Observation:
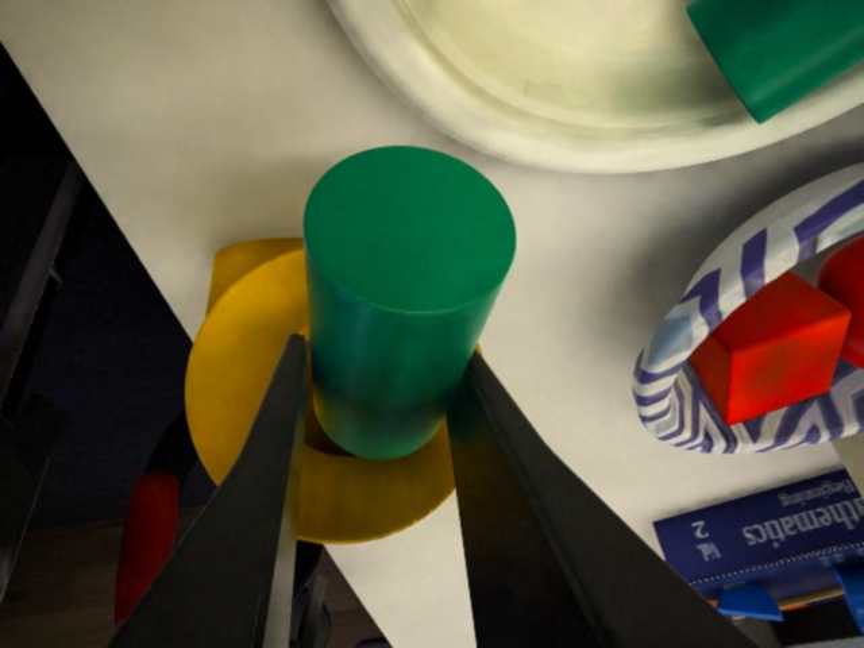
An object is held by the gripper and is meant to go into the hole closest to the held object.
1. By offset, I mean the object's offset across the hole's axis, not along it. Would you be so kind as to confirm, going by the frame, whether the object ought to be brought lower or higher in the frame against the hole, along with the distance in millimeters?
Higher, 3 mm
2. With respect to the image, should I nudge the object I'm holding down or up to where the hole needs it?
up
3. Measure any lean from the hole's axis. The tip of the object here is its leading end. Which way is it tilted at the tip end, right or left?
right
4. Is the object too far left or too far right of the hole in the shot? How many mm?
Right, 7 mm
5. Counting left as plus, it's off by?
-7 mm
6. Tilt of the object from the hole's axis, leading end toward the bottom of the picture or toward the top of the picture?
Down
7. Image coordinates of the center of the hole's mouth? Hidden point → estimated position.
[347, 383]
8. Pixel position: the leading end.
[381, 395]
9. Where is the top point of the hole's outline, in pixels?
[350, 315]
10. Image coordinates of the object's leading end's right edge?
[446, 395]
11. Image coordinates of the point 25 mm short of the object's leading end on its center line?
[390, 341]
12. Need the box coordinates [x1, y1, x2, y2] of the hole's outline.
[273, 316, 416, 456]
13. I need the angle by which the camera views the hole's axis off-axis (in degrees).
14
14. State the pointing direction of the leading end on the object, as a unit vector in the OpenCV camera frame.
[-0.14, 0.50, 0.86]
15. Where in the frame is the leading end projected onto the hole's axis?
[350, 379]
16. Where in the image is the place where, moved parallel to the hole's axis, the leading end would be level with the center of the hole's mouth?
[376, 398]
